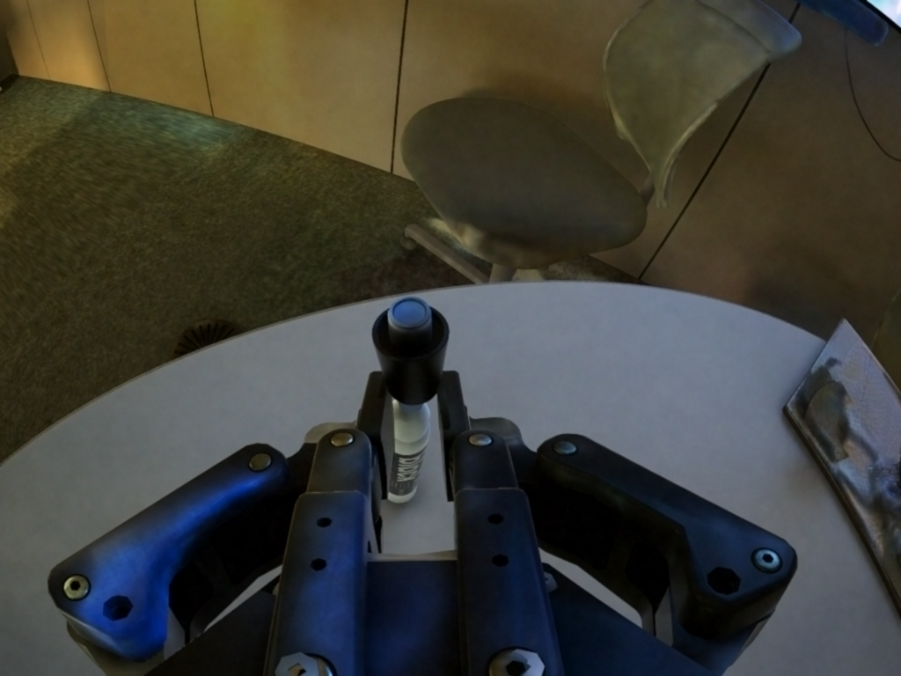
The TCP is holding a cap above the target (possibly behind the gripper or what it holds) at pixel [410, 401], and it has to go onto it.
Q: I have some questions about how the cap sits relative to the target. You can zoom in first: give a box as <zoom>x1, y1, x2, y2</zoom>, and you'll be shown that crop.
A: <zoom>350, 310, 490, 450</zoom>
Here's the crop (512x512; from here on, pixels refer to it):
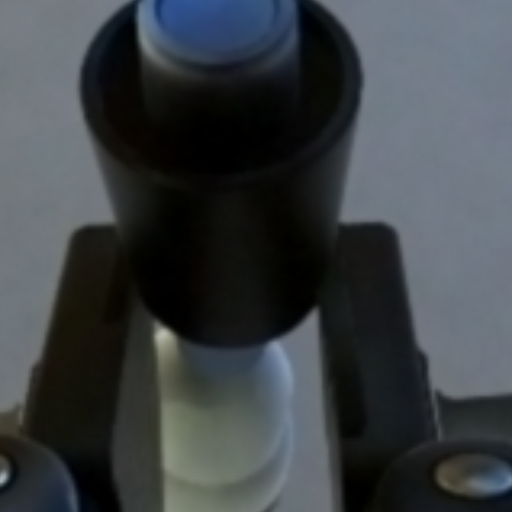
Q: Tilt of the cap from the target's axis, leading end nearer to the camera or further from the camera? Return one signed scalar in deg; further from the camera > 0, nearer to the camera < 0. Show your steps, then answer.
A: Leading end at [231, 268]
30 mm back along its center line: [217, 10]
If it were straight, that would be at [264, 48]
The difference has a component of 33.5 px further from the camera
At about 12.85 px/mm, that's 33.5 / 12.85 = 2.6 mm
Its top leans asin(2.6 / 30) = 5° that way, so its leading end points nearer to the camera
So: -5
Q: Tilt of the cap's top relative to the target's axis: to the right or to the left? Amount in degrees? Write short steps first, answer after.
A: Leading end at [231, 268]
30 mm back along its center line: [217, 10]
If it were straight, that would be at [264, 48]
The difference has a component of 52.6 px to the left
At about 15.81 px/mm, that's 52.6 / 15.81 = 3.3 mm
Its top leans asin(3.3 / 30) = 6° that way, so its leading end points to the right
So: left, 6°
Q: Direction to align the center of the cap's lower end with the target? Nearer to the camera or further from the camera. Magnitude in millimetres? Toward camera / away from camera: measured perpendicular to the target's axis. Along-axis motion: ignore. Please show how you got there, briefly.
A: Leading end at [231, 268], target at [221, 336]
Gap along the axis ≈ 16.9 mm
Pushed straight on, it lands at [218, 357]
Its miss has a component of 21.1 px nearer to the camera
Scale that way ≈ 10.39 px/mm
Offset = 21.1 / 10.39 = 2.0 mm
So: further, 2.0 mm
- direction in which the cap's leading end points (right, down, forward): [-0.03, 0.63, 0.78]
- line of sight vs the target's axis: 25°
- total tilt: 8°
